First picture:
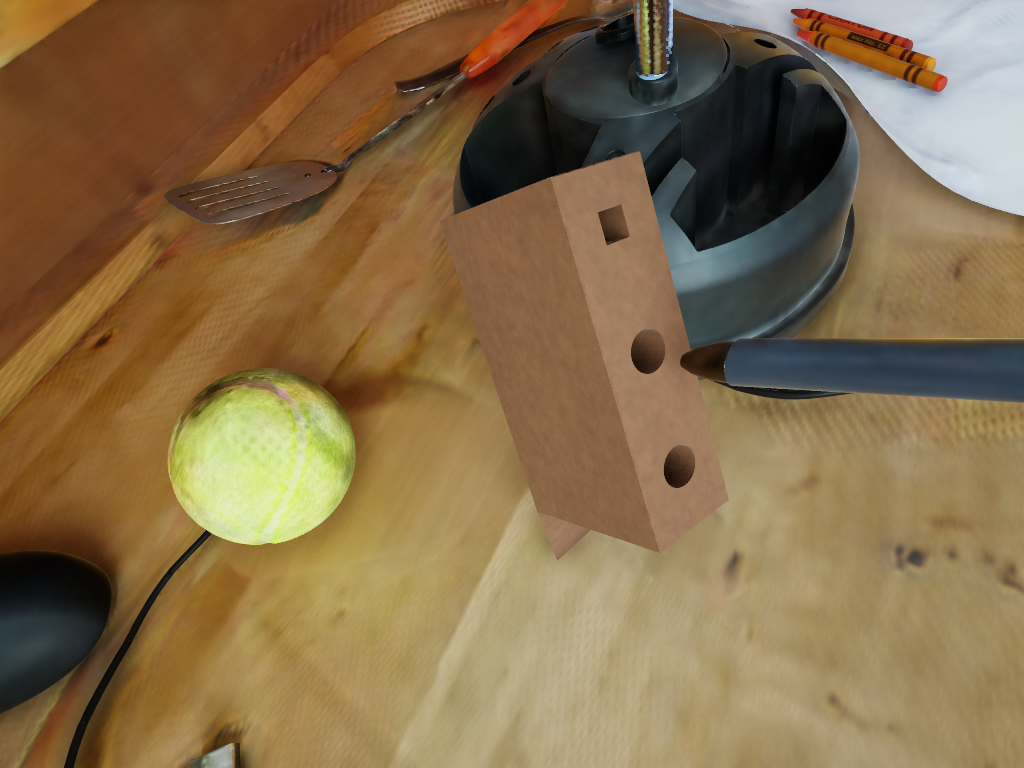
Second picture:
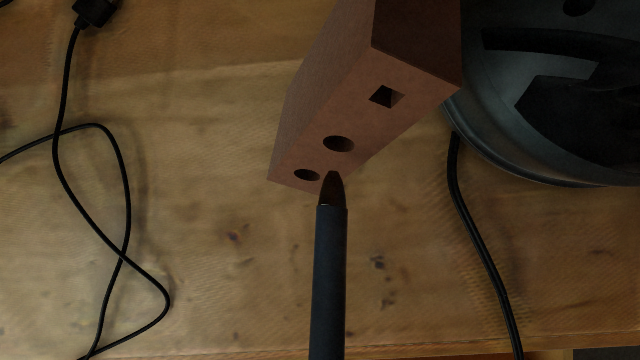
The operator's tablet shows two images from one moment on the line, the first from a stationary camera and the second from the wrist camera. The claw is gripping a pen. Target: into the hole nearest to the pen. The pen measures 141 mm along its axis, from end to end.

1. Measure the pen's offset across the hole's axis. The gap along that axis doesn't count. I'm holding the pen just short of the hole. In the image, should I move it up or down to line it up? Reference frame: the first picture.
up
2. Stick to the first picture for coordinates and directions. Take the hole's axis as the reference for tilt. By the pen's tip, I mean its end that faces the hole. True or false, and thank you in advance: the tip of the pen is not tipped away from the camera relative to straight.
True
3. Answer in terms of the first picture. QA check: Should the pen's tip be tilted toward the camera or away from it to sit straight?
The tip should be tilted 9° away from the camera.
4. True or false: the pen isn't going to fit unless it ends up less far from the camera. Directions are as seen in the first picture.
True
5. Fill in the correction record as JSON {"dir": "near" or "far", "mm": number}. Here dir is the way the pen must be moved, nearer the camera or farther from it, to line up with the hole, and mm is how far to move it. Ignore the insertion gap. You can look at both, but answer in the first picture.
{"dir": "near", "mm": 1.3}
